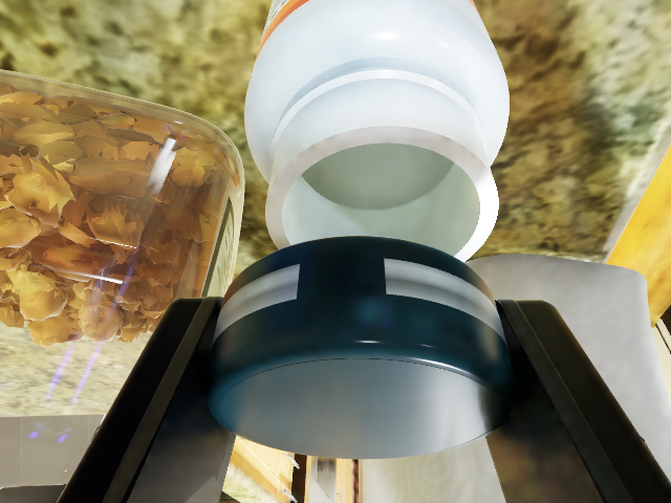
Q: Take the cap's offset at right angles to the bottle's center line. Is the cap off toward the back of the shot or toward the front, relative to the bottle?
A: Toward the back
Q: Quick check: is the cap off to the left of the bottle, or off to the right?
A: It's off to the left.
